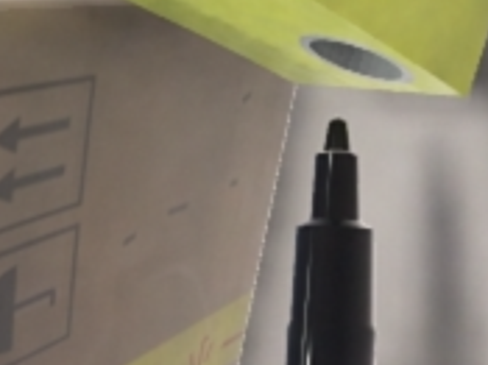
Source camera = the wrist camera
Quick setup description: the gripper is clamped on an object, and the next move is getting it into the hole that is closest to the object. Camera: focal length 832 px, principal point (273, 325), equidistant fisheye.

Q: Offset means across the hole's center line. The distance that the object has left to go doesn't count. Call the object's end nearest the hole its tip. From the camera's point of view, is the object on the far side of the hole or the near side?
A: The far side
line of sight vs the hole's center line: 75°
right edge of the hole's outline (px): (403, 77)

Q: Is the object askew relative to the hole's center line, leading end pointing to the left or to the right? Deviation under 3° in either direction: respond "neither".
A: left
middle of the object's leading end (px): (338, 114)
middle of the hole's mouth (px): (356, 60)
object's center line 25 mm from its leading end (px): (332, 306)
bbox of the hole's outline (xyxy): [309, 39, 403, 80]
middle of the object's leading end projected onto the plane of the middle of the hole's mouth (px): (354, 67)
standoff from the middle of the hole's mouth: 6.7 mm
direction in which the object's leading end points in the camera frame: [0.03, -1.00, -0.05]
